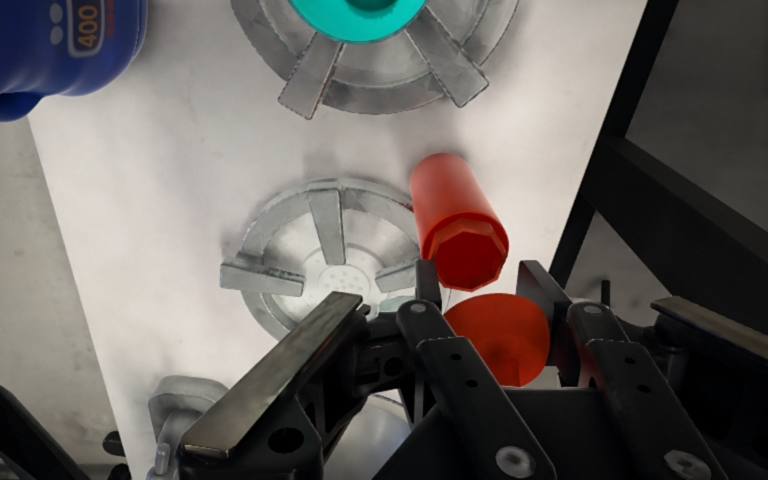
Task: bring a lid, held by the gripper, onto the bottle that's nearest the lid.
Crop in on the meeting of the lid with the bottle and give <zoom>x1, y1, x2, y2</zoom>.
<zoom>350, 220, 570, 440</zoom>
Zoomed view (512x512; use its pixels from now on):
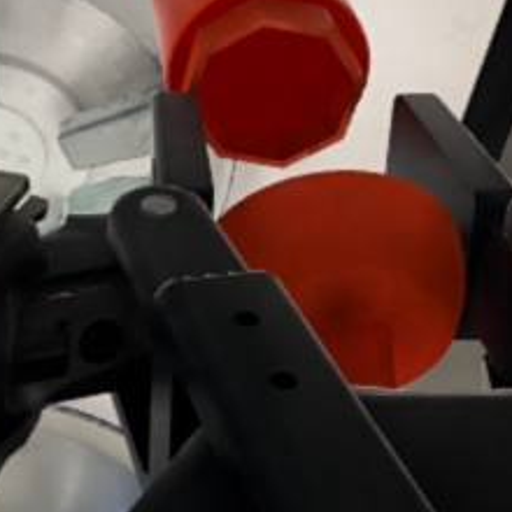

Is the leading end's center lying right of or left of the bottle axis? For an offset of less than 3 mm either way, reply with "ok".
ok

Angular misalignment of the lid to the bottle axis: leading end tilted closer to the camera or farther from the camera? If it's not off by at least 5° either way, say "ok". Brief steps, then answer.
Leading end at (324, 261)
10 mm back along its center line: (338, 322)
If it were straight, that would be at (338, 315)
The difference has a component of 7.5 px farther from the camera
At about 5.71 px/mm, that's 7.5 / 5.71 = 1.3 mm
Its tail end leans asin(1.3 / 10) = 7° that way, so its leading end points closer to the camera
Answer: Closer

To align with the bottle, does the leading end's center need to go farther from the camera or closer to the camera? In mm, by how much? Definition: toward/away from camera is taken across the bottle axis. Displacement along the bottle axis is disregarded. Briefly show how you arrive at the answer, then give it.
Leading end at (324, 261), bottle at (273, 96)
Gap along the axis ≈ 34.6 mm
Pushed straight on, it lands at (289, 118)
Its miss has a component of 25.0 px farther from the camera
Scale that way ≈ 5.07 px/mm
Offset = 25.0 / 5.07 = 4.9 mm
Answer: Closer, 4.9 mm
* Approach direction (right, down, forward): [0.04, -0.50, 0.86]
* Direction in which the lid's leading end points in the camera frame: [0.01, -0.61, 0.79]
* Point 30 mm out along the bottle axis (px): (300, 215)
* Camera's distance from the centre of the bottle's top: 17.1 cm
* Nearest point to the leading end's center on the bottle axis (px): (305, 237)
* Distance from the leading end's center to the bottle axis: 5.2 mm
